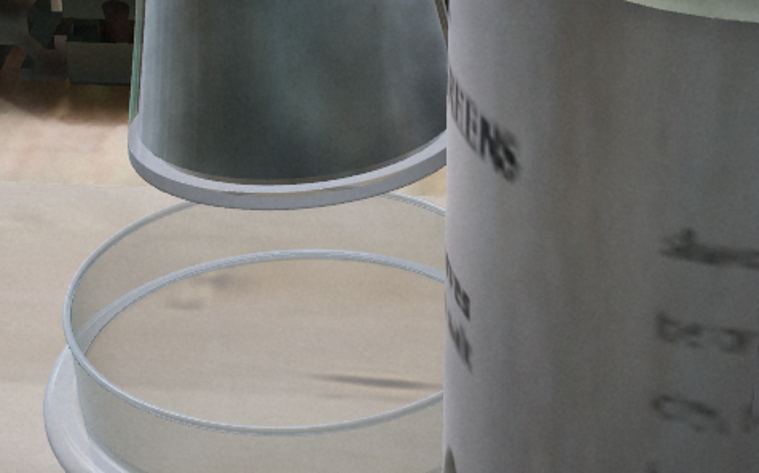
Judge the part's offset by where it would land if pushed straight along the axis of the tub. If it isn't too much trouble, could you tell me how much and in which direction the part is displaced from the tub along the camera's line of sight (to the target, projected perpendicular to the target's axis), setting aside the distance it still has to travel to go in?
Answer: 4 mm away from the camera

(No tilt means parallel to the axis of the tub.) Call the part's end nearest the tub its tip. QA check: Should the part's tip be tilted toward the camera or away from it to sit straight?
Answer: The tip should be tilted 5° away from the camera.

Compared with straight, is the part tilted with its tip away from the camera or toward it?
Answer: It's tilted with its tip toward the camera.

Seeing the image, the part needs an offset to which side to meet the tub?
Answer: The left

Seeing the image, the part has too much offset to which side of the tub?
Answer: The right

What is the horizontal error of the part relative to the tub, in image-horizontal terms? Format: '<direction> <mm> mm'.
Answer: right 2 mm

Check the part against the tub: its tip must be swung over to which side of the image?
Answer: Left
